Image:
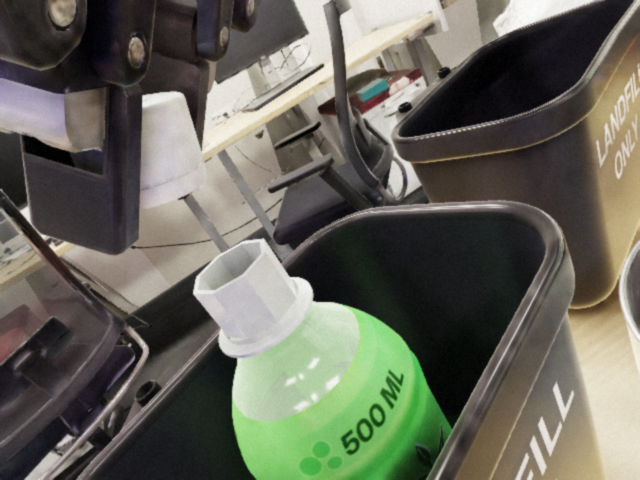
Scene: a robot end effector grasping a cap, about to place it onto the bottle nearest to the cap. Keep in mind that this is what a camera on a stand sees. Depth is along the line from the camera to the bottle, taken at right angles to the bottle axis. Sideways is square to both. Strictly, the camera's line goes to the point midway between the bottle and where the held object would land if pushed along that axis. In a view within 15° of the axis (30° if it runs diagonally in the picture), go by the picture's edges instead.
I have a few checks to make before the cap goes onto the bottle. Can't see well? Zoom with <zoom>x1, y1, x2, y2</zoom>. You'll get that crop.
<zoom>30, 140, 350, 460</zoom>
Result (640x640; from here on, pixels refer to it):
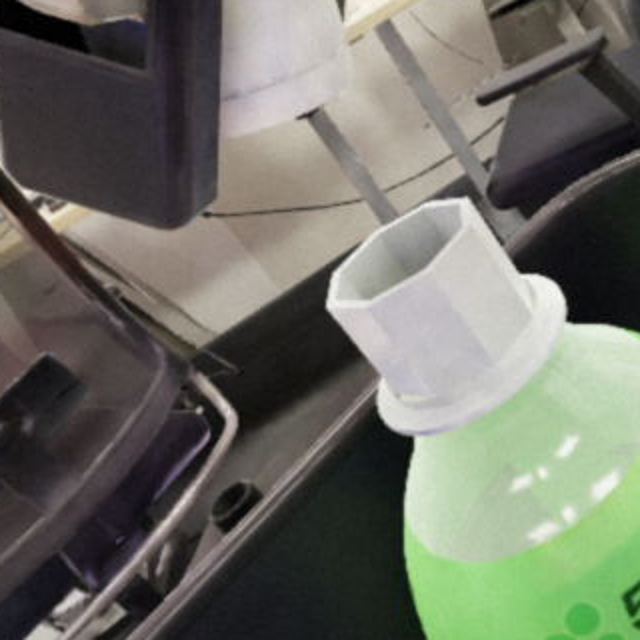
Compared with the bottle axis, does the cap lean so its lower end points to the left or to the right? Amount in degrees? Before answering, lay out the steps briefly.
Lower end at (238, 99)
10 mm back along its center line: (210, 22)
If it were straight, that would be at (185, 31)
The difference has a component of 25.4 px to the right
At about 8.59 px/mm, that's 25.4 / 8.59 = 3.0 mm
Its rear end leans asin(3.0 / 10) = 17° that way, so its lower end points to the left
=> 17° left
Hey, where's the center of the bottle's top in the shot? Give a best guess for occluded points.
(398, 250)
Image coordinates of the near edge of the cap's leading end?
(253, 134)
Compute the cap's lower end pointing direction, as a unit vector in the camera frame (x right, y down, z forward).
[0.15, 0.88, 0.46]
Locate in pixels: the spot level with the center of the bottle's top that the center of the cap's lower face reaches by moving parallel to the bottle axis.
(367, 269)
